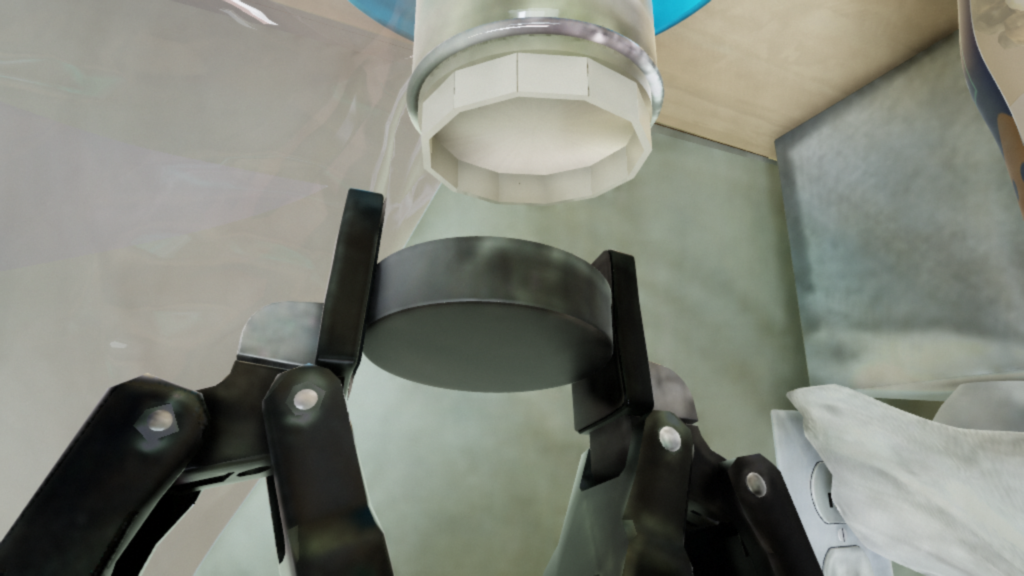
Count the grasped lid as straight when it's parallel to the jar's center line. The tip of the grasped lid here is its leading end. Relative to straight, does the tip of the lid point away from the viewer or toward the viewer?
away
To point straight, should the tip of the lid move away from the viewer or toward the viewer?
toward
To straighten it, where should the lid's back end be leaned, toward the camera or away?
It should be leaned away from the camera.
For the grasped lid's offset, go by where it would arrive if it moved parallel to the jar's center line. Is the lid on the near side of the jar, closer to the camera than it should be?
No
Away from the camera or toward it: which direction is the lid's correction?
Toward the camera.
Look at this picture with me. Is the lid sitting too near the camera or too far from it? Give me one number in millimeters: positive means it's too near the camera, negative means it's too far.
-16 mm
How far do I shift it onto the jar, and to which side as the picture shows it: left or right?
9 mm to the right
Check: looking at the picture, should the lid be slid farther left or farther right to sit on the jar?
Farther right
